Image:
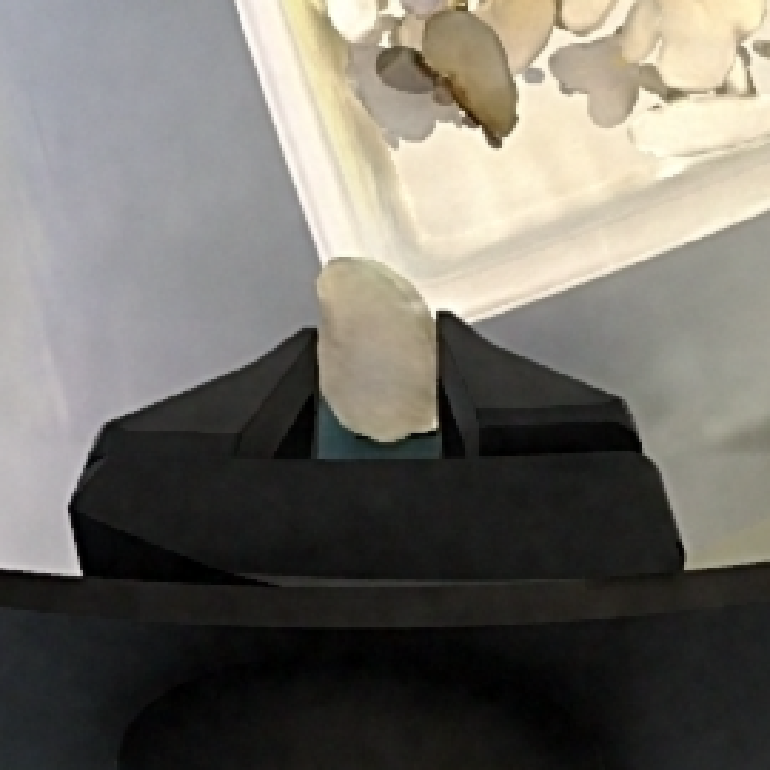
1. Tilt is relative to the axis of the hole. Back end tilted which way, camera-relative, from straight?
Toward the camera.

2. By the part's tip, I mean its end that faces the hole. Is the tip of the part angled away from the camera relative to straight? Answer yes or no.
yes

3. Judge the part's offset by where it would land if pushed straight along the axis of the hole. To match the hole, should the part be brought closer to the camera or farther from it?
Farther

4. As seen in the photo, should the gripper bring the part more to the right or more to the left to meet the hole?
It should bring it more to the right.

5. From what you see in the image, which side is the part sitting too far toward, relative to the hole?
The left

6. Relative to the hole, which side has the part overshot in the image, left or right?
Left
